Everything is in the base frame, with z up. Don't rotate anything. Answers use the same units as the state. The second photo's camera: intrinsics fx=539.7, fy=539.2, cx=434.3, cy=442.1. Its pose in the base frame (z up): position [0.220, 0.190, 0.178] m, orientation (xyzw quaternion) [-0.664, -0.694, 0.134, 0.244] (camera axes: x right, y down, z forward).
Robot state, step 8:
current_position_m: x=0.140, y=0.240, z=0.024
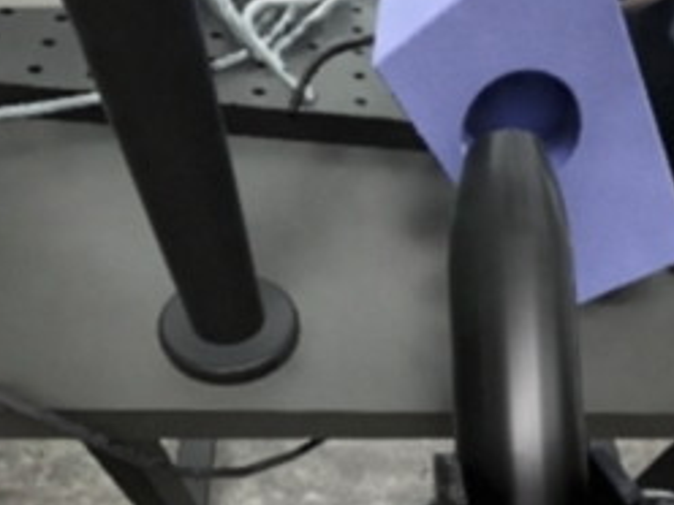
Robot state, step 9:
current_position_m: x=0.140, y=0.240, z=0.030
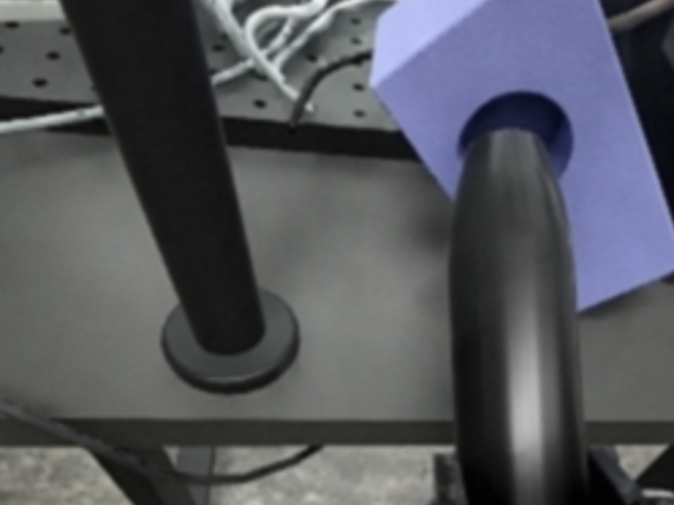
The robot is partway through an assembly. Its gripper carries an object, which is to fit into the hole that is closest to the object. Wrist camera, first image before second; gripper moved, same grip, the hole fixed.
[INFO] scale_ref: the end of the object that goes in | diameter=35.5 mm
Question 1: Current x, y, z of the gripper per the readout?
x=0.140, y=0.240, z=0.030
